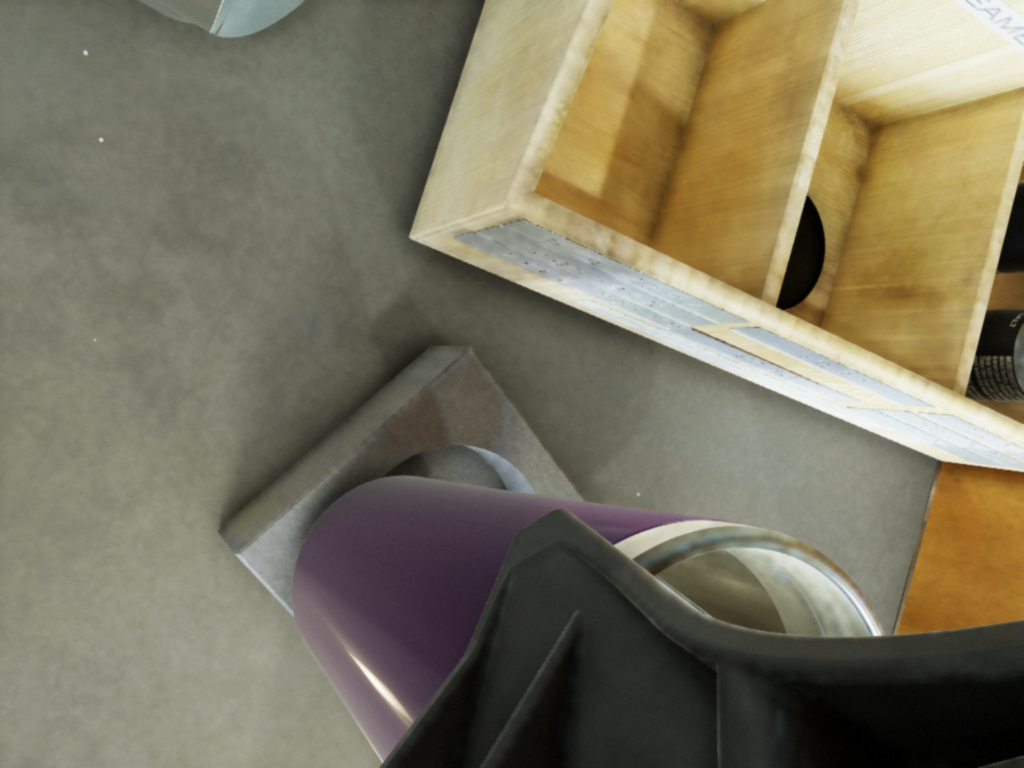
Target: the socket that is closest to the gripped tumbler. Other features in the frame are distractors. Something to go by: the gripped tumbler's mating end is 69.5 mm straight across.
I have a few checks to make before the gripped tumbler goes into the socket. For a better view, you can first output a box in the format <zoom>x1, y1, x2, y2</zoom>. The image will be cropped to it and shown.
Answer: <zoom>40, 198, 610, 768</zoom>
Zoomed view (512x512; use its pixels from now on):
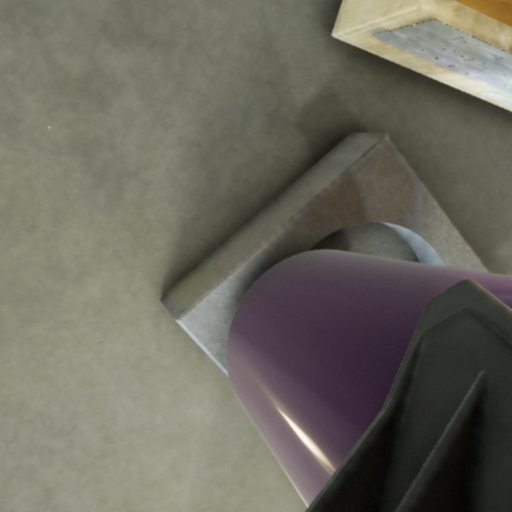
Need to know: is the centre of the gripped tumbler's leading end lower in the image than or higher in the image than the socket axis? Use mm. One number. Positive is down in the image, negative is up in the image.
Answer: 5.9
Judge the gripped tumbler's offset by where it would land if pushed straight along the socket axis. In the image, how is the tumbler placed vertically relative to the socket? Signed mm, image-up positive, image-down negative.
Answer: -5.9 mm
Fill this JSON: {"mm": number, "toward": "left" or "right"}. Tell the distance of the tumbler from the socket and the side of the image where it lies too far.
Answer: {"mm": 21.5, "toward": "left"}
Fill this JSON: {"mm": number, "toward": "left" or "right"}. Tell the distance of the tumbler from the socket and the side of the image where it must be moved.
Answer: {"mm": 21.5, "toward": "right"}
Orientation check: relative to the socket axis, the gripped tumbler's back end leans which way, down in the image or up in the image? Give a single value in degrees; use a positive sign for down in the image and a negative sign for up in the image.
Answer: -1
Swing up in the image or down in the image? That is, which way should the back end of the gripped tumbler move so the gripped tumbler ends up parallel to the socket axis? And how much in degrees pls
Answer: down, 1°
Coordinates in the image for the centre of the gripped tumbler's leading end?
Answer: (319, 343)
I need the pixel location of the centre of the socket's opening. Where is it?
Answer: (370, 317)
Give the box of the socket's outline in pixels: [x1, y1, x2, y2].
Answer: [276, 221, 454, 413]
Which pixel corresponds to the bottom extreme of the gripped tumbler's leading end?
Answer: (321, 437)
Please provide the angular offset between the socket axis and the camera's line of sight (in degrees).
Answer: 26°
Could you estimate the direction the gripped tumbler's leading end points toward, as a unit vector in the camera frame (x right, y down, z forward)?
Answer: [-0.45, -0.02, 0.89]
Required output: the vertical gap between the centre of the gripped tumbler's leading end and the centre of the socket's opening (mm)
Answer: 5.7 mm
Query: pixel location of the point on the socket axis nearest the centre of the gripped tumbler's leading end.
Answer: (376, 320)
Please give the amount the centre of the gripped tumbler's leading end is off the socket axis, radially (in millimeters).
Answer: 22.3 mm
